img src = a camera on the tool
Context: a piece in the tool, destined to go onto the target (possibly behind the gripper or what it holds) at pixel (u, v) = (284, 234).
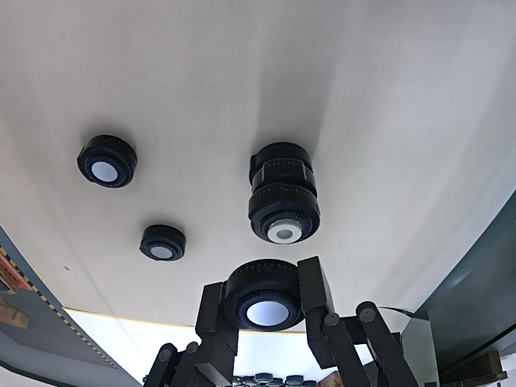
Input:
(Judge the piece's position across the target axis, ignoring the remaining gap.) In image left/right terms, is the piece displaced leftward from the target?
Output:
Yes
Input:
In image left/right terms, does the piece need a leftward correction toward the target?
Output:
No
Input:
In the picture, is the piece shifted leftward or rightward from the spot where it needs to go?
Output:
It's shifted leftward.
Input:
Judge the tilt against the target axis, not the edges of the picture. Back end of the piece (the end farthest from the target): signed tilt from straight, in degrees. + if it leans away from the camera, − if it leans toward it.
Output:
-15°
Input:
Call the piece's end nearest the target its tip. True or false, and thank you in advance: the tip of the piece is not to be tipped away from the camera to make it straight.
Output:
True
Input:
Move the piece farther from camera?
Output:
Yes
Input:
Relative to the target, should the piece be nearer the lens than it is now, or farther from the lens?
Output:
Farther
